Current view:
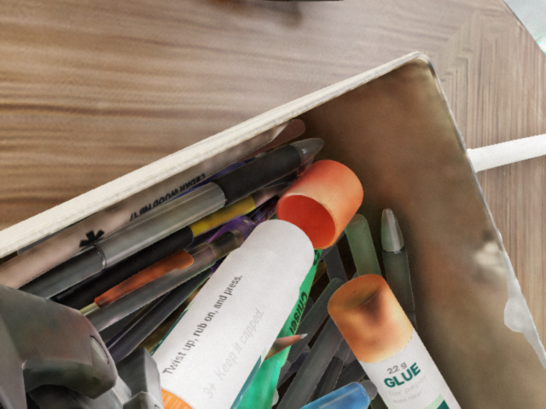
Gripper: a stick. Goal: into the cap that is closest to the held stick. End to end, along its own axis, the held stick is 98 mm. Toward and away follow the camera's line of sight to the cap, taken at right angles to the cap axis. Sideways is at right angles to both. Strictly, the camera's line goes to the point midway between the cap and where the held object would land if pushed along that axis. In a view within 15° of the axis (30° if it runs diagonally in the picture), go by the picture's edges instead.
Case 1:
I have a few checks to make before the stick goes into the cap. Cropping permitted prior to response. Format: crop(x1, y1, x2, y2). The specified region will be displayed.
crop(40, 50, 380, 390)
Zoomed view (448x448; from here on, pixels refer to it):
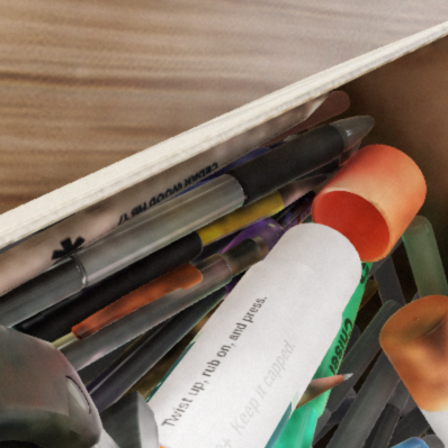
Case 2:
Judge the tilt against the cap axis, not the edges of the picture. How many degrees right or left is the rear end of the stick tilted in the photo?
3° right.
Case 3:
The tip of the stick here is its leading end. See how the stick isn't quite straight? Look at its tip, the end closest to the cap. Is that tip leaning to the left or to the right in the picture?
Left
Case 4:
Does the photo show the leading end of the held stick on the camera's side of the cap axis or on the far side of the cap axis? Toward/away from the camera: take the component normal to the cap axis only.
camera's side
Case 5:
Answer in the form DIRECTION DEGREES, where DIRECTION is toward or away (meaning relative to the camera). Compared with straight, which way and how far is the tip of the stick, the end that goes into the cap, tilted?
away 10
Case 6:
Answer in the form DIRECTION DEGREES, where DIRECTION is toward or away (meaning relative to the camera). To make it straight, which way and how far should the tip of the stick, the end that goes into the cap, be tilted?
toward 10
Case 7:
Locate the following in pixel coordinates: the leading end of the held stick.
[319, 261]
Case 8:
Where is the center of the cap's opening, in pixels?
[351, 225]
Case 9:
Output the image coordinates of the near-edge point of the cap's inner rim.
[370, 202]
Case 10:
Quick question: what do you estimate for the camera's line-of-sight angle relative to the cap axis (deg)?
46
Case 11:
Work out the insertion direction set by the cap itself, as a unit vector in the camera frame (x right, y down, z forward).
[0.49, -0.55, 0.68]
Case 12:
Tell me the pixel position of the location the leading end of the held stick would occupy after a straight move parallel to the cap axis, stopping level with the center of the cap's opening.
[357, 214]
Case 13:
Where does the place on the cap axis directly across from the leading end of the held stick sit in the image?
[313, 273]
